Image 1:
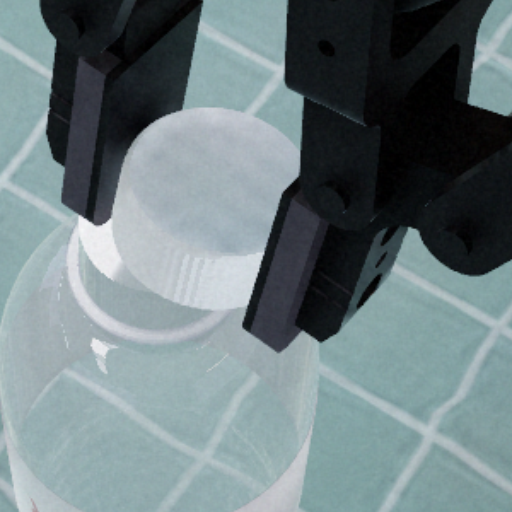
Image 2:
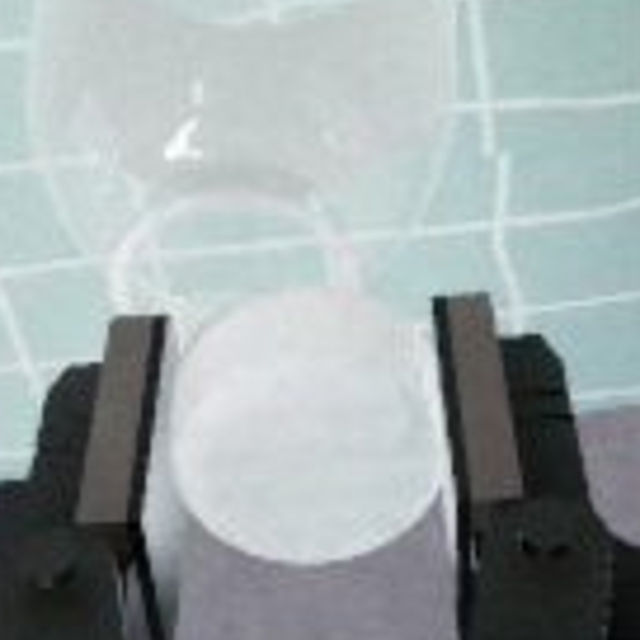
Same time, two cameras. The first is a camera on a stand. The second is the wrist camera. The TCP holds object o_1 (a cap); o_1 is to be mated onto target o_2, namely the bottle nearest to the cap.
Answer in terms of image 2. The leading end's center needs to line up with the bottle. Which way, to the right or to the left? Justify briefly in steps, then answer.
Leading end at x=306, y=389, bottle at x=230, y=368
Gap along the axis ≈ 4.8 mm
Pushed straight on, it lands at x=306, y=358
Its miss has a component of 76.0 px to the right
Scale that way ≈ 8.59 px/mm
Offset = 76.0 / 8.59 = 8.8 mm
Answer: Left
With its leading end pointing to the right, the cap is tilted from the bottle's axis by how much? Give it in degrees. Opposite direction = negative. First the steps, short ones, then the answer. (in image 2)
Leading end at x=306, y=389
10 mm back along its center line: x=307, y=446
If it were straight, that would be at x=306, y=458
The difference has a component of 0.3 px to the right
At about 9.08 px/mm, that's 0.3 / 9.08 = 0.0 mm
Its tail end leans asin(0.0 / 10) = 0° that way
Answer: 0
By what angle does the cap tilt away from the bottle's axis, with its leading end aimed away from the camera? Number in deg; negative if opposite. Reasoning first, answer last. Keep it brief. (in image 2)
Leading end at x=306, y=389
10 mm back along its center line: x=307, y=446
If it were straight, that would be at x=306, y=458
The difference has a component of 10.5 px nearer to the camera
At about 5.65 px/mm, that's 10.5 / 5.65 = 1.9 mm
Its tail end leans asin(1.9 / 10) = 11° that way, so its leading end points further from the camera
Answer: 11
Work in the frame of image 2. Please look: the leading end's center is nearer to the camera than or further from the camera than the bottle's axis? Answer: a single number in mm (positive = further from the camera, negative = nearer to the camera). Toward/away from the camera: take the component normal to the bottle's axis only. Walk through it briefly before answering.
Image 2: leading end at x=306, y=389, bottle at x=230, y=368
Image 1: leading end at x=206, y=231, bottle at x=157, y=220
Let g be the gap along the axis, d the offset away from image 2's camera, and s the offset to the right in image 2
s ≈ 8.8 mm
In image 2 it looks 2.1 mm out along the axis: 0.75 g + 0.66 d - 0.02 s = 2.1
In image 1 it looks -1.8 mm out along the axis: 0.49 g - 0.63 d - 0.61 s = -1.8
Solving: g = 4.8 mm, d = -2.0 mm
Answer: -2.0
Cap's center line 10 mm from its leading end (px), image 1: x=215, y=193
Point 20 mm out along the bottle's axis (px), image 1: x=157, y=156
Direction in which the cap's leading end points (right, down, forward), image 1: [-0.10, 0.58, 0.81]
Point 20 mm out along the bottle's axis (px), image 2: x=225, y=505
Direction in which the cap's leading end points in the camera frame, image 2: [0.00, -0.56, 0.83]
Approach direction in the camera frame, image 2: [0.01, -0.71, 0.71]
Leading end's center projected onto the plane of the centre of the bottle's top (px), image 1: x=205, y=246
